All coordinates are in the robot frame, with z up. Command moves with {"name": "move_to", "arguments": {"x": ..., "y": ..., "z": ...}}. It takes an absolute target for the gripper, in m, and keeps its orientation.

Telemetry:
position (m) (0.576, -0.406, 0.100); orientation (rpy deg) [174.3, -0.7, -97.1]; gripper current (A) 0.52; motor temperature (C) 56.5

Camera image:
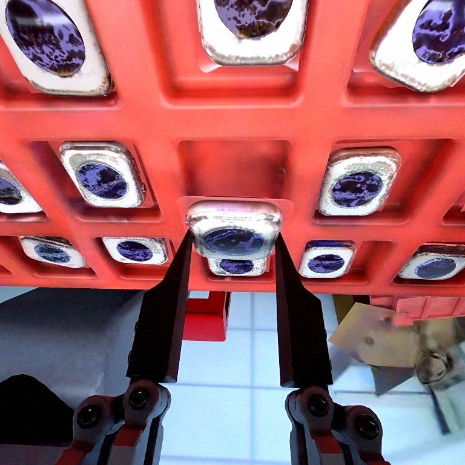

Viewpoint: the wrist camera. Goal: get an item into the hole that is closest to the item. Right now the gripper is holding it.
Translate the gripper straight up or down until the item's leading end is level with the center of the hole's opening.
{"name": "move_to", "arguments": {"x": 0.576, "y": -0.406, "z": 0.069}}

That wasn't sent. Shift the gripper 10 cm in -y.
{"name": "move_to", "arguments": {"x": 0.576, "y": -0.506, "z": 0.100}}
